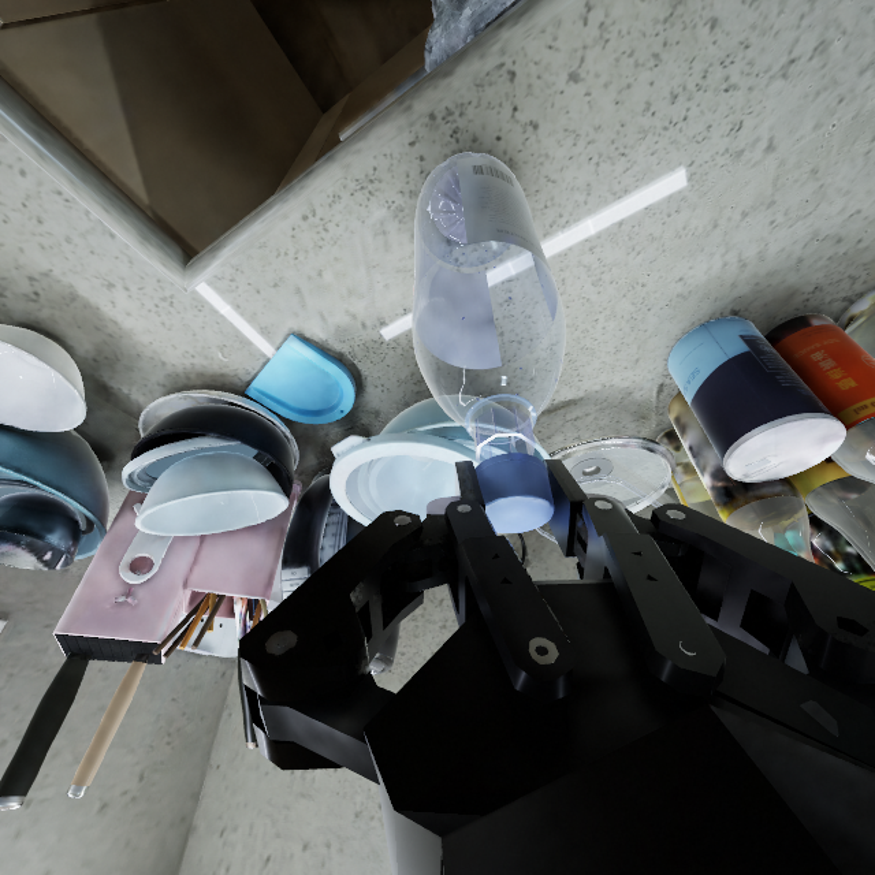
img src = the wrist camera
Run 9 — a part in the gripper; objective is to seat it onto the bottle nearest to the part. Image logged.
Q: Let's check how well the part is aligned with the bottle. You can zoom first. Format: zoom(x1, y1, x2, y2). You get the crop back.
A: zoom(430, 420, 570, 560)
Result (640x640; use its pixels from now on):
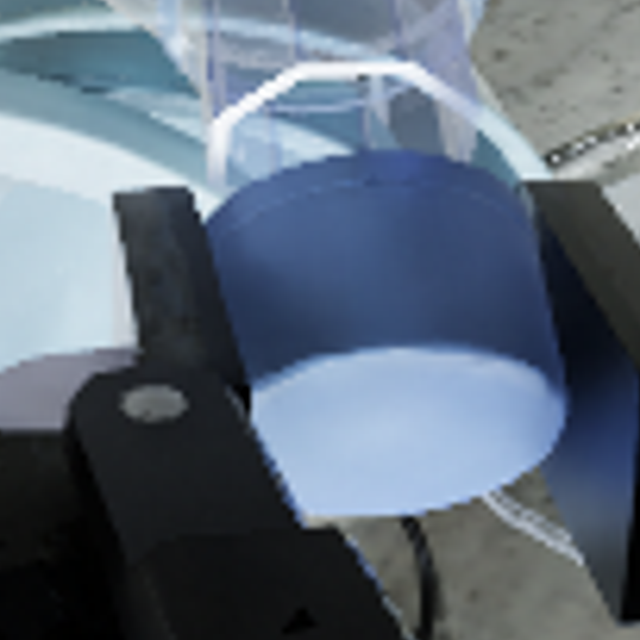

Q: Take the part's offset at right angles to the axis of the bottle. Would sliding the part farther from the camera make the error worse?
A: Yes

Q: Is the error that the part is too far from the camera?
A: Yes
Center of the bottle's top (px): [342, 150]
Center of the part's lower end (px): [358, 252]
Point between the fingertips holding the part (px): [346, 283]
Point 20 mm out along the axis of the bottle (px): [371, 341]
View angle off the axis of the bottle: 52°
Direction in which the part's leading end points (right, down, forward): [-0.02, -0.77, 0.64]

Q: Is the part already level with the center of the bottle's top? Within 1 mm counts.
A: No
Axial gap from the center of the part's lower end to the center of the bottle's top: 7.2 mm
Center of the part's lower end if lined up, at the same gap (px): [352, 215]
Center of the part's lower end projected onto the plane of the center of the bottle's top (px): [348, 187]
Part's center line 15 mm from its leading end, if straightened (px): [380, 400]
